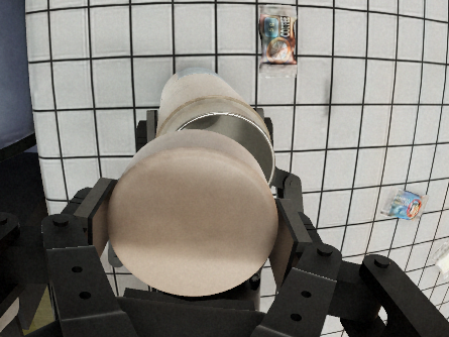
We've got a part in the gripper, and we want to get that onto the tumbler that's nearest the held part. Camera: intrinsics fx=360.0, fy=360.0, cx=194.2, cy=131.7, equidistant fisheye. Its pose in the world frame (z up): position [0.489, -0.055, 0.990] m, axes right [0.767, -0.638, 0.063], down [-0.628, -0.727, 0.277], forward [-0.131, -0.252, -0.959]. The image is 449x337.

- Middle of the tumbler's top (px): (218, 169)
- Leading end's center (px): (193, 201)
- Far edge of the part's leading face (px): (208, 261)
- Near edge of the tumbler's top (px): (206, 112)
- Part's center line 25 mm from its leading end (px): (191, 231)
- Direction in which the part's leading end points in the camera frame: [0.03, -0.25, 0.97]
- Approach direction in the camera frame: [-0.06, -0.28, 0.96]
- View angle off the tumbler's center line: 23 degrees
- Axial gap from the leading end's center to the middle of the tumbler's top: 21.2 mm
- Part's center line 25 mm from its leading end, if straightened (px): (197, 232)
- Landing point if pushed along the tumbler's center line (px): (190, 181)
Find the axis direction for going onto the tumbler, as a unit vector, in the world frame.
[0.00, 0.00, -1.00]
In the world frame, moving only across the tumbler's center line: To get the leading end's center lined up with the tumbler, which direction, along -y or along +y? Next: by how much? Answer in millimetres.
-y, 3.9 mm
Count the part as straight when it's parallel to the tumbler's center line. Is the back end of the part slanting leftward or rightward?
It slants leftward.
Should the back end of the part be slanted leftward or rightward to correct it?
It should be slanted rightward.
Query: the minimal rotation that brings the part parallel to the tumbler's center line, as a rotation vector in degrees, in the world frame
[4, 3, 0]
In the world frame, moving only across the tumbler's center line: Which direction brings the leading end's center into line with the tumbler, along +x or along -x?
+x
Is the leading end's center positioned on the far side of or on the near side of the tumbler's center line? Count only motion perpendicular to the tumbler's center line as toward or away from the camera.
Far side
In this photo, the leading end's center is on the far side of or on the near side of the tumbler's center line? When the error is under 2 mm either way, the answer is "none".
Far side
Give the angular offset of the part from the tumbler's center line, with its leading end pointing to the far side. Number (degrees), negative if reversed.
3
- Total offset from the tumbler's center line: 14.7 mm
